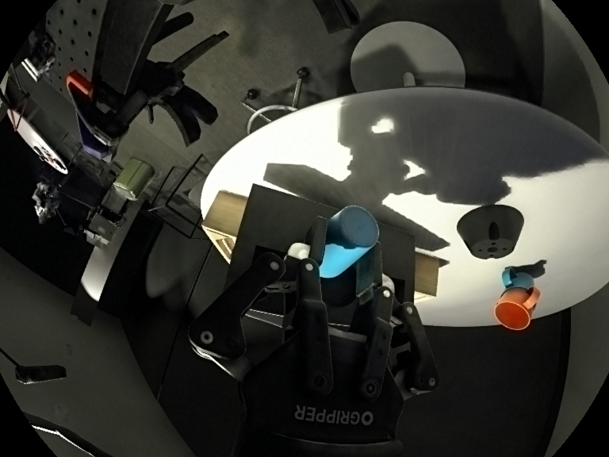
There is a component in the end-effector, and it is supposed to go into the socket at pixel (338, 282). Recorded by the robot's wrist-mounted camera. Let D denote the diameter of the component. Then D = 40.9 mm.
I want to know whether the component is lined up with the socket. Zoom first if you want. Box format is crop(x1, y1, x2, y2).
crop(220, 200, 380, 360)
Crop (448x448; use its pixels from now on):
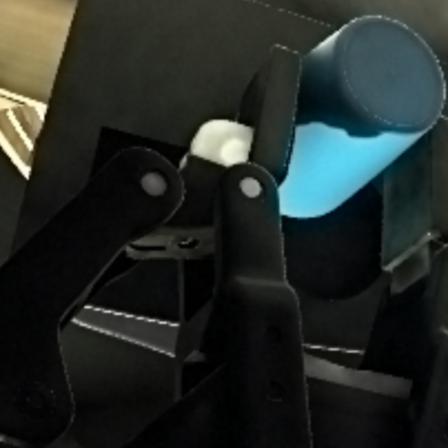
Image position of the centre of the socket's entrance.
(333, 231)
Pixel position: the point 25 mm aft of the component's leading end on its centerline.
(335, 119)
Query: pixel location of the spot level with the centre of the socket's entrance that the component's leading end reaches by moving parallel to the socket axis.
(288, 155)
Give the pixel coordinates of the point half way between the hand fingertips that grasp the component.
(348, 100)
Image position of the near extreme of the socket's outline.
(274, 257)
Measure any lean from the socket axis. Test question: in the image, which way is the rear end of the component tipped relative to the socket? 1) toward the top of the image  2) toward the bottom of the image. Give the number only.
1
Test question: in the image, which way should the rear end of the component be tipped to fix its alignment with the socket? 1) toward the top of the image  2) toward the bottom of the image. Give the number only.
2
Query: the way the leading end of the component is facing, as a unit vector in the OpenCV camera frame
[-0.33, 0.42, 0.85]
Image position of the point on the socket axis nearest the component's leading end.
(342, 229)
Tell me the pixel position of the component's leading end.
(296, 150)
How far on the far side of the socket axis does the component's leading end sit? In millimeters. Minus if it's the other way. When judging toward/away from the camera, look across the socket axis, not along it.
-4.3
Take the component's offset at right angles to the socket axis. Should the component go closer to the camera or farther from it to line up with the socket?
Farther
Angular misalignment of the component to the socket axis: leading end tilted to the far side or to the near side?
near side
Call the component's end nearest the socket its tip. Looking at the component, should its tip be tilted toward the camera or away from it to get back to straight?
away
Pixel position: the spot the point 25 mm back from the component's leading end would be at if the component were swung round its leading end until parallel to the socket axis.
(334, 127)
